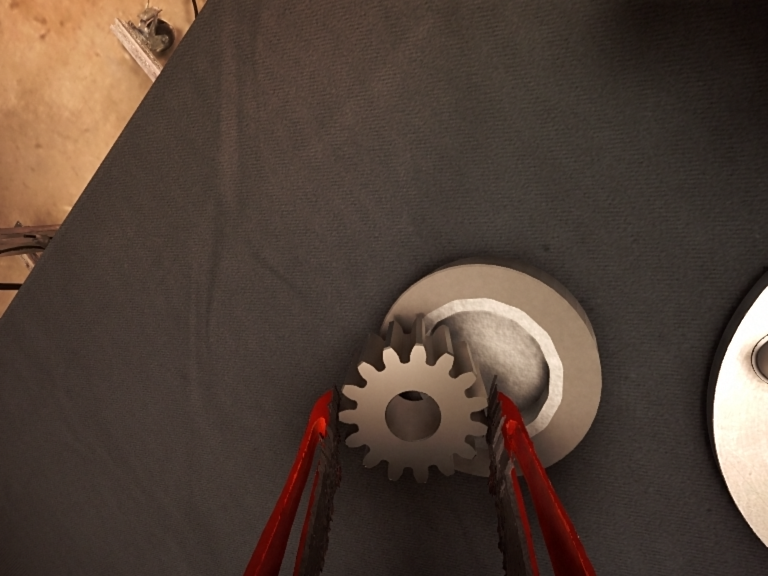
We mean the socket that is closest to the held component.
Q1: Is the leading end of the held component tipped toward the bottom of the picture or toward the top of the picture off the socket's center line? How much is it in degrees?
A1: 0 deg

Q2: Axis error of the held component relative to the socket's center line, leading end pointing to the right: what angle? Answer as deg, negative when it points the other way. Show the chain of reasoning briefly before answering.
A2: Leading end at (414, 379)
20 mm back along its center line: (413, 407)
If it were straight, that would be at (393, 404)
The difference has a component of 18.7 px to the right
At about 3.33 px/mm, that's 18.7 / 3.33 = 5.6 mm
Its tail end leans asin(5.6 / 20) = 16° that way, so its leading end points to the left
Answer: -16
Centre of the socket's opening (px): (479, 375)
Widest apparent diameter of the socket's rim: 139 px
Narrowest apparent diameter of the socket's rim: 123 px
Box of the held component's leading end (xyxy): [350, 318, 478, 438]
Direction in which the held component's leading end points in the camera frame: [0.07, -0.22, 0.97]
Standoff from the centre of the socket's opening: 6.8 mm
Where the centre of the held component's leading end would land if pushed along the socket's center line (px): (419, 372)
